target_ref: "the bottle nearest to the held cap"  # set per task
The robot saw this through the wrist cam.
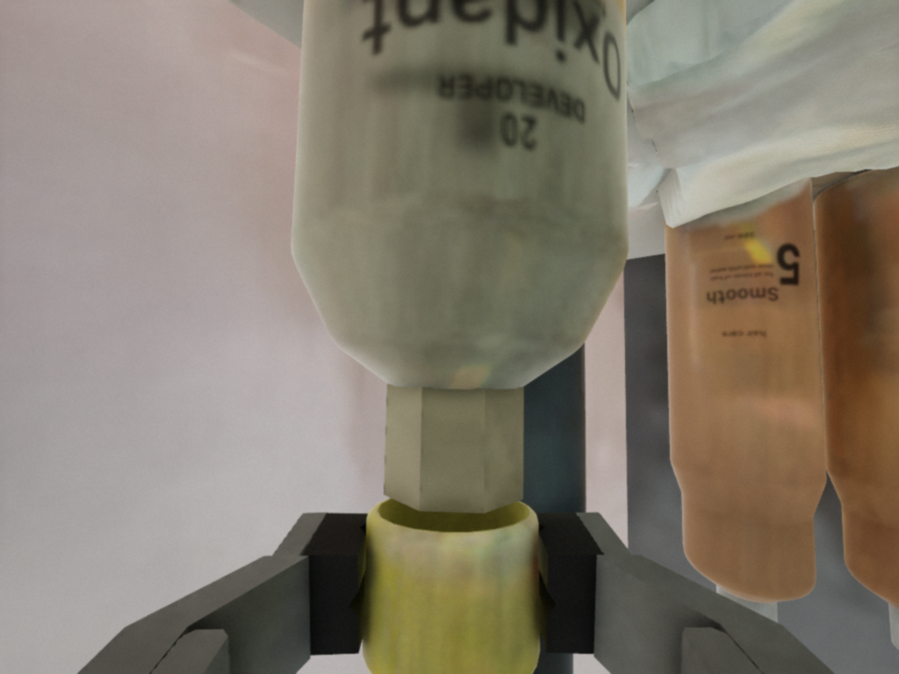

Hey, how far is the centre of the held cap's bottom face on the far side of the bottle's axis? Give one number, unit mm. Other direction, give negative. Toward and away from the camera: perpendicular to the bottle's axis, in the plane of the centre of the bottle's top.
-0.1
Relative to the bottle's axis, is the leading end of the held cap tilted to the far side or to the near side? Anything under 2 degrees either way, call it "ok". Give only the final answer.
Far side
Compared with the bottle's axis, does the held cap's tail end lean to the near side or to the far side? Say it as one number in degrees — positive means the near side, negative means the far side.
5
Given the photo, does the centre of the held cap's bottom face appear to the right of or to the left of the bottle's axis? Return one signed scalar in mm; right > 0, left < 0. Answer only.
-0.3
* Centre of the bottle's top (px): (454, 488)
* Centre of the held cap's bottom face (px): (452, 507)
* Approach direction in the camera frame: [0.02, -1.00, 0.07]
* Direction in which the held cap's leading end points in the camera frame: [0.01, -0.99, 0.16]
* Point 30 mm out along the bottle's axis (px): (451, 644)
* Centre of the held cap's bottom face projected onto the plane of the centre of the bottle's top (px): (452, 488)
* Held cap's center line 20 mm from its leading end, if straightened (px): (450, 611)
